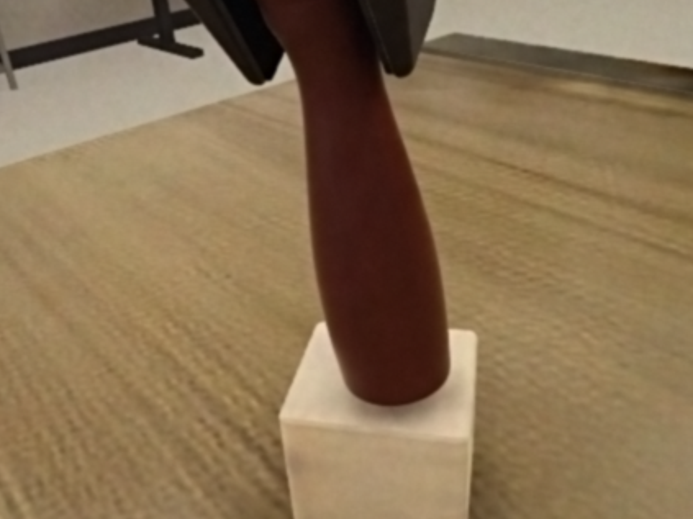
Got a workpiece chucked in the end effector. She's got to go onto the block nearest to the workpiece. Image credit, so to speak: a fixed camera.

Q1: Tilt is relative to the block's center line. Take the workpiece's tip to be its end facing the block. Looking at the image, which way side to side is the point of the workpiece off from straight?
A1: Right
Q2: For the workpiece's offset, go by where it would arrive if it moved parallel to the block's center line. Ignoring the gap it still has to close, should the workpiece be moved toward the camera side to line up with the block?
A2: No
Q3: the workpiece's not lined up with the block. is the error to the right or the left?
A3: to the right
